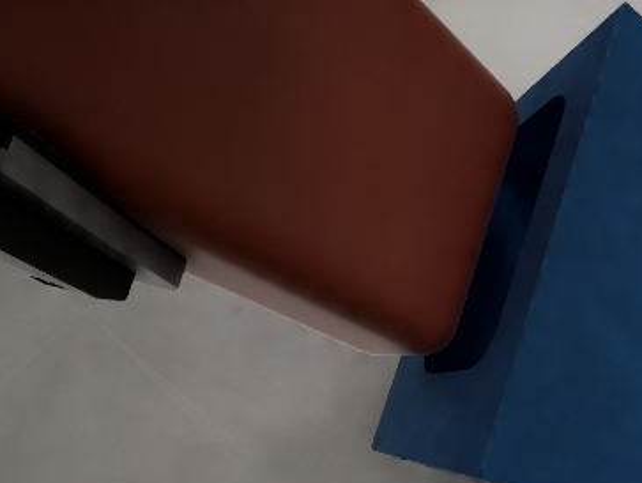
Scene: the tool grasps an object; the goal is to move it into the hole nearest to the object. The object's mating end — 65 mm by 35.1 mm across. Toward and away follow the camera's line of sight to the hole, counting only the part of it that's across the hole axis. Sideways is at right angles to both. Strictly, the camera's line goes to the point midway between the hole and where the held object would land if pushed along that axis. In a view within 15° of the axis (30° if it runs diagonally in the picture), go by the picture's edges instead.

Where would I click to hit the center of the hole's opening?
[488, 241]

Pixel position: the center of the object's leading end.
[453, 241]

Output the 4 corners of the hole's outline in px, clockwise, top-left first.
[490, 148], [573, 80], [484, 368], [417, 375]

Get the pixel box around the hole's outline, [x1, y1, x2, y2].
[417, 80, 573, 375]

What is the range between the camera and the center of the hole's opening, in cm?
14.1 cm

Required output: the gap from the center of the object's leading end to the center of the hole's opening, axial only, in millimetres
6.9 mm

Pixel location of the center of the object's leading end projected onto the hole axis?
[464, 228]

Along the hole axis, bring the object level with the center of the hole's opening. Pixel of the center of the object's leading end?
[476, 254]

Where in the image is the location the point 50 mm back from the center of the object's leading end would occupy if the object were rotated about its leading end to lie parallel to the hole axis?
[240, 125]

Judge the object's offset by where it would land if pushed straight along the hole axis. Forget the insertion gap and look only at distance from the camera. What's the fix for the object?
Move it toward the camera.

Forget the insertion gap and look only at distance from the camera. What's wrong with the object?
Too far from the camera.

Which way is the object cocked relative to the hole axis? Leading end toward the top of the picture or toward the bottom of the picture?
down

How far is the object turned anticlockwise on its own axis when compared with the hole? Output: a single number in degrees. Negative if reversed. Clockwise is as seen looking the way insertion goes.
+1

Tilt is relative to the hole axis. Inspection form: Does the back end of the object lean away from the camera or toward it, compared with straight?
The back end leans 12° toward the camera.

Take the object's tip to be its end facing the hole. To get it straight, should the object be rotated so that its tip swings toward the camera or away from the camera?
Toward the camera
